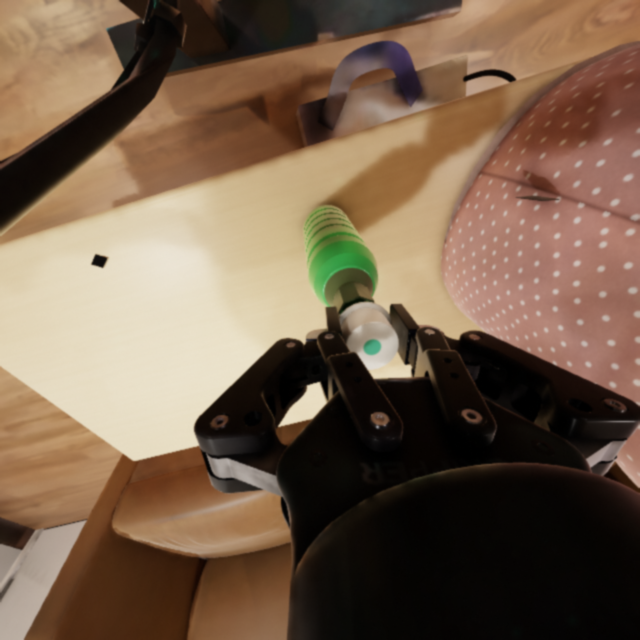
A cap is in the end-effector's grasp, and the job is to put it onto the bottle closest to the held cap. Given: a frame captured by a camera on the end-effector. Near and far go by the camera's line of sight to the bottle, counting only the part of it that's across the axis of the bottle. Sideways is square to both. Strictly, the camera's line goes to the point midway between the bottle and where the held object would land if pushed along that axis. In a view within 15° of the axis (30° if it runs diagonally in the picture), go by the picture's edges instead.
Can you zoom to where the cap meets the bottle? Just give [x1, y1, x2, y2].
[320, 260, 430, 370]
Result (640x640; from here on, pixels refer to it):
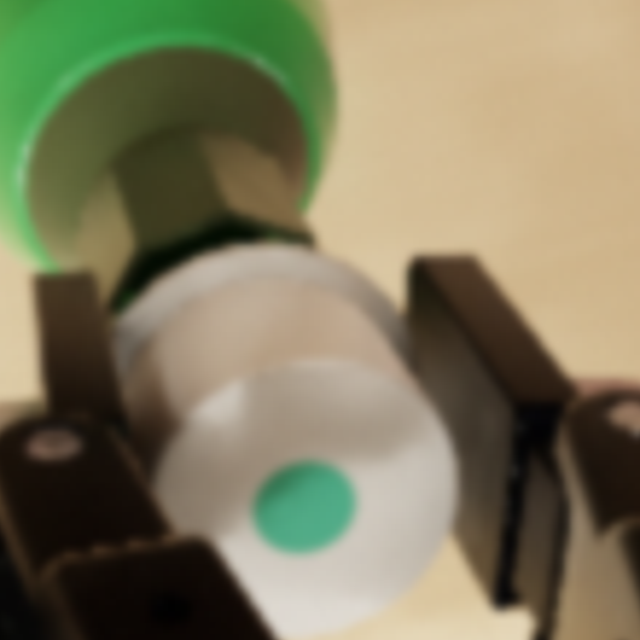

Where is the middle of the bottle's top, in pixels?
[217, 319]

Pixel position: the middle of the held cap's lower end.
[251, 398]

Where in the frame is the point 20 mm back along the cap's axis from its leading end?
[297, 490]

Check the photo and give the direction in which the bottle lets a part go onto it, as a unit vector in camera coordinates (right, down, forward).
[-0.09, -0.57, 0.82]

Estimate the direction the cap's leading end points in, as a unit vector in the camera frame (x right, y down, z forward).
[-0.07, -0.41, 0.91]

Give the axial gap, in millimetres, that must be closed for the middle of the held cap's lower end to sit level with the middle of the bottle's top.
19.2 mm

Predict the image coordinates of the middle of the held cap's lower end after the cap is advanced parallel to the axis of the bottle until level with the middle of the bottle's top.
[215, 301]

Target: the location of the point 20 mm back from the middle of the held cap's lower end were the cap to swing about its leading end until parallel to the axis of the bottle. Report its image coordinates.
[298, 521]

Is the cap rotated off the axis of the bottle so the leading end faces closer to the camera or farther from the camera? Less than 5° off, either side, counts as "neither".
farther

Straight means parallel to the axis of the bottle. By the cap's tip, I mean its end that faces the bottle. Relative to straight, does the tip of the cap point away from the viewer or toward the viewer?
away

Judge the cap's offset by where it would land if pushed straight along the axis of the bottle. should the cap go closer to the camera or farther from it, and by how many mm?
farther from the camera, 2.5 mm

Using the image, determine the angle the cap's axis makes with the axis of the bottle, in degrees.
10.9°
